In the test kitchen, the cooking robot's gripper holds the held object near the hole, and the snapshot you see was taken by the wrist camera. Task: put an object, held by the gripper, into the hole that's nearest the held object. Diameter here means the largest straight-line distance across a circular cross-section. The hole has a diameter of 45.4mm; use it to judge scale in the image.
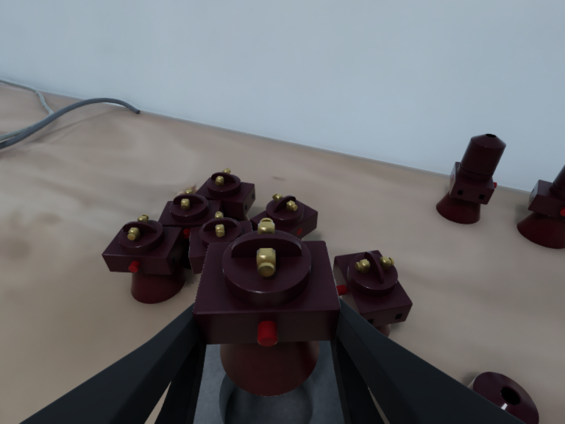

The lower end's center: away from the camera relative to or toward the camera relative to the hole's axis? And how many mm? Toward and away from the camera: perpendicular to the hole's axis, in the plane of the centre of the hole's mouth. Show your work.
Lower end at [269, 343], hole at [267, 392]
Gap along the axis ≈ 25.8 mm
Pushed straight in, it lands at [271, 371]
Its miss has a component of 20.6 px away from the camera
Scale that way ≈ 2.15 px/mm
Offset = 20.6 / 2.15 = 9.6 mm
Final answer: 9.6 mm away
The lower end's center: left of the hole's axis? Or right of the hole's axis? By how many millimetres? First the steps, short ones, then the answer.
Lower end at [269, 343], hole at [267, 392]
Gap along the axis ≈ 25.8 mm
Pushed straight in, it lands at [271, 371]
Its miss has a component of 5.0 px right
Scale that way ≈ 2.05 px/mm
Offset = 5.0 / 2.05 = 2.4 mm
Final answer: 2.4 mm right
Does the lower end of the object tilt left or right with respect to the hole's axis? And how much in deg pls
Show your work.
Lower end at [269, 343]
50 mm back along its center line: [267, 265]
If it were straight, that would be at [266, 267]
The difference has a component of 0.8 px right
At about 2.85 px/mm, that's 0.8 / 2.85 = 0.3 mm
Its rear end leans asin(0.3 / 50) = 0° that way
Final answer: 0°
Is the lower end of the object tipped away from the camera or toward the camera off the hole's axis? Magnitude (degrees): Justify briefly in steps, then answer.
Lower end at [269, 343]
50 mm back along its center line: [267, 265]
If it were straight, that would be at [266, 267]
The difference has a component of 1.6 px away from the camera
At about 2.13 px/mm, that's 1.6 / 2.13 = 0.8 mm
Its rear end leans asin(0.8 / 50) = 1° that way, so its lower end points toward the camera
Final answer: 1° toward
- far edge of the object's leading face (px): [267, 302]
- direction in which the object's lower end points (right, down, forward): [-0.01, 0.81, 0.59]
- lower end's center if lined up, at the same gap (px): [265, 365]
